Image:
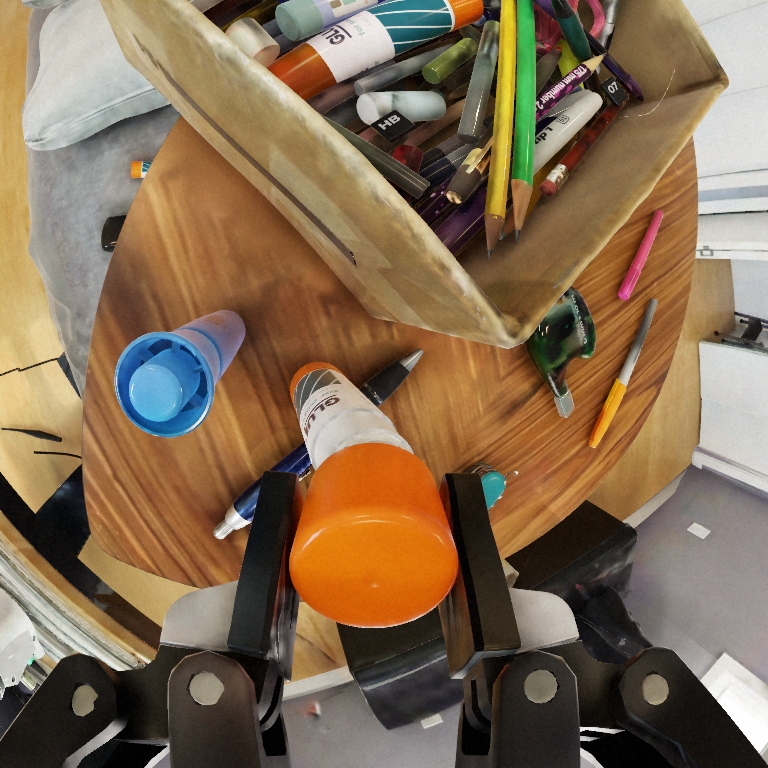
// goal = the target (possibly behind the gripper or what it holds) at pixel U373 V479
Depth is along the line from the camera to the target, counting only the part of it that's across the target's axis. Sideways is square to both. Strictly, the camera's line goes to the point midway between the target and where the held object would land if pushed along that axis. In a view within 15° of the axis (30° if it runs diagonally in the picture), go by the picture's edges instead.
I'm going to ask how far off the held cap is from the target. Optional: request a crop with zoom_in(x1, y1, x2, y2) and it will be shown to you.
zoom_in(270, 380, 490, 600)
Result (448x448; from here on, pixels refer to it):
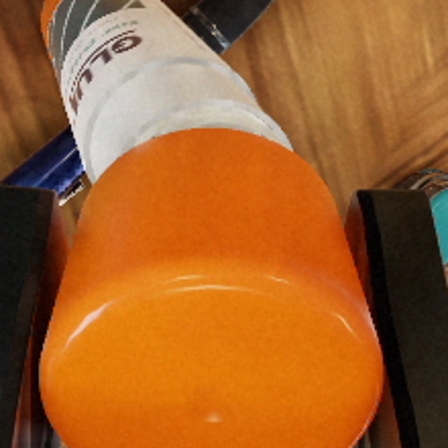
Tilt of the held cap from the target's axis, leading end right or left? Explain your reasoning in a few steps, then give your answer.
Leading end at [209, 244]
20 mm back along its center line: [218, 365]
If it were straight, that would be at [278, 356]
The difference has a component of 55.0 px left
At about 11.92 px/mm, that's 55.0 / 11.92 = 4.6 mm
Its tail end leans asin(4.6 / 20) = 13° that way, so its leading end points right
Final answer: right
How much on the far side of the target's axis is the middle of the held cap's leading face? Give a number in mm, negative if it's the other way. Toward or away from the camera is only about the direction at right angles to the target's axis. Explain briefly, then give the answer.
Leading end at [209, 244], target at [211, 202]
Gap along the axis ≈ 12.7 mm
Pushed straight on, it lands at [179, 193]
Its miss has a component of 24.6 px closer to the camera
Scale that way ≈ 7.12 px/mm
Offset = 24.6 / 7.12 = 3.5 mm
Final answer: -3.5
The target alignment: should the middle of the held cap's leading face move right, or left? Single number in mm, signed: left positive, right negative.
-2.6
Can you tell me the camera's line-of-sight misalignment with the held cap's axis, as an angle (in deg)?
31
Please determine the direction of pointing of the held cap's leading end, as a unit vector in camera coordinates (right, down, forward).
[-0.06, -0.24, 0.97]
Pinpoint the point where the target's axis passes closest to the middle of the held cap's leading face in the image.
[244, 253]
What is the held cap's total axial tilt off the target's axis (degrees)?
15
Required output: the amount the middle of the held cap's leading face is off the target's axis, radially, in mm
4.3
